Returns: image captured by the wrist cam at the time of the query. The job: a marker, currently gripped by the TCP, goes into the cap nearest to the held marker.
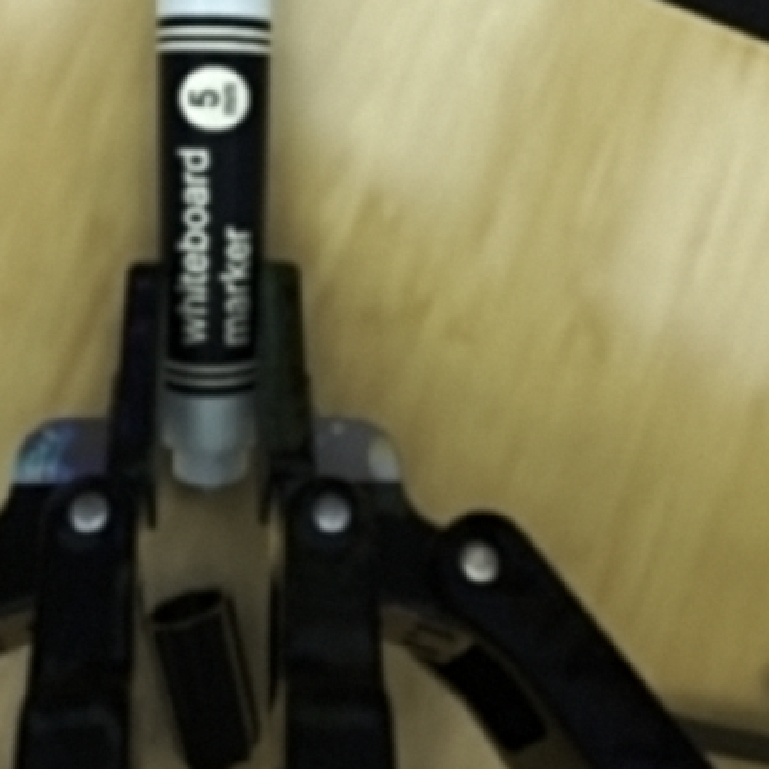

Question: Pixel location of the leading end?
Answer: x=209, y=492
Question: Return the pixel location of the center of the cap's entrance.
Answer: x=186, y=606
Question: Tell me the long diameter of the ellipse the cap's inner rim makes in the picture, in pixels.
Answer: 77 px
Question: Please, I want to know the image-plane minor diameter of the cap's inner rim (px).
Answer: 27 px
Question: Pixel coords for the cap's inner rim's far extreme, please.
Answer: x=184, y=593
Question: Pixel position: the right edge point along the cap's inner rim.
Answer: x=223, y=595
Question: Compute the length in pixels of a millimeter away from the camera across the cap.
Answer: 2.1
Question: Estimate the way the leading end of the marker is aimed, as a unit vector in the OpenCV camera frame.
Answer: [-0.02, 0.99, 0.15]
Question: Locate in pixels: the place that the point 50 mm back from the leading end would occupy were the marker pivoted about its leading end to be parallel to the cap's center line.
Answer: x=143, y=223
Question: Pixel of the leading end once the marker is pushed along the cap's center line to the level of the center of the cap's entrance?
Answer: x=234, y=592
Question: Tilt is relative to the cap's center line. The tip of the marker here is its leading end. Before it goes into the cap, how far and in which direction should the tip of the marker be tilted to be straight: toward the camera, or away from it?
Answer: 13° toward the camera
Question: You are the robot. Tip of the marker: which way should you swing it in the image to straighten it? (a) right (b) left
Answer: a
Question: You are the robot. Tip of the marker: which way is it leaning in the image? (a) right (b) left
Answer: b
